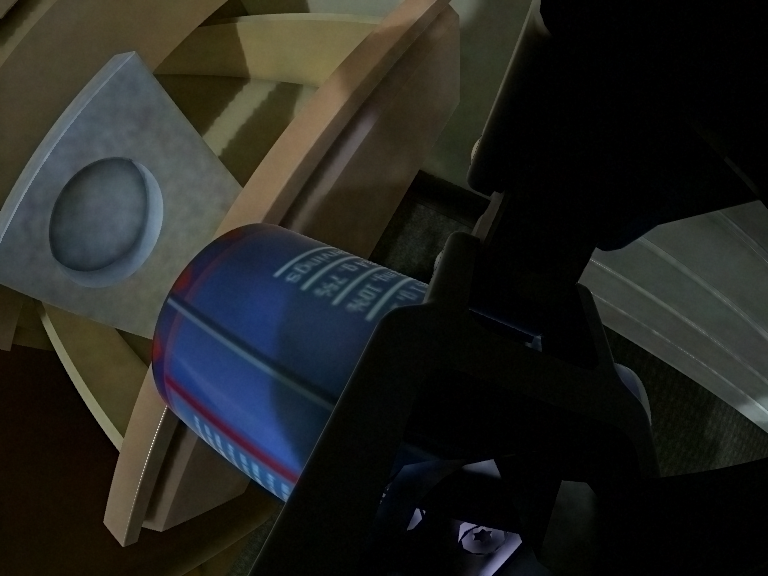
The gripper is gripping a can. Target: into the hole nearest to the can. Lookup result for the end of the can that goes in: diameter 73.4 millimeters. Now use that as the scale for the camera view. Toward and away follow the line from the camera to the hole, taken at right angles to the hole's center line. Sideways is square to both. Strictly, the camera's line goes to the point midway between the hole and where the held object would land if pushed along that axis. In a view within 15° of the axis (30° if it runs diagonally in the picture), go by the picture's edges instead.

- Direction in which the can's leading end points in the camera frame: [-0.88, -0.37, 0.29]
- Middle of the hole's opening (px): (109,225)
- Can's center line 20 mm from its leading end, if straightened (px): (284,357)
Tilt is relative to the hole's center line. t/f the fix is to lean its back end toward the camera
false
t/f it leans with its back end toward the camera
true
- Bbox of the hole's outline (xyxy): [49, 157, 163, 287]
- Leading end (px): (240,327)
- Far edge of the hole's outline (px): (147,258)
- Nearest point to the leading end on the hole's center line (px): (238,329)
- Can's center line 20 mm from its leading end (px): (284,354)
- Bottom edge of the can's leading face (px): (188,417)
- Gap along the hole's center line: 112.8 mm
